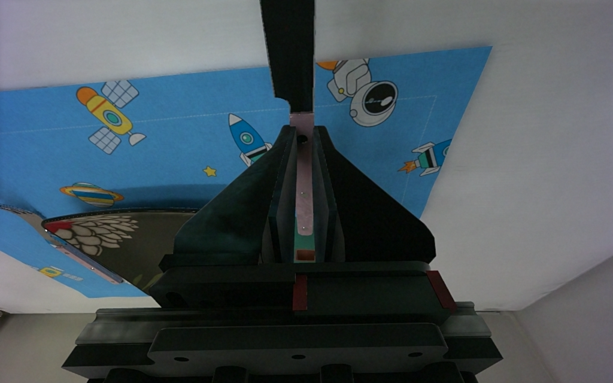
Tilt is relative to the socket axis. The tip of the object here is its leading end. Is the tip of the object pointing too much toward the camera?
No
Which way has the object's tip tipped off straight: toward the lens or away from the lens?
Away from the lens, by 8°.
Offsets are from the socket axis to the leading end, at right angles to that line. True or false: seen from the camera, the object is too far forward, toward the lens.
False
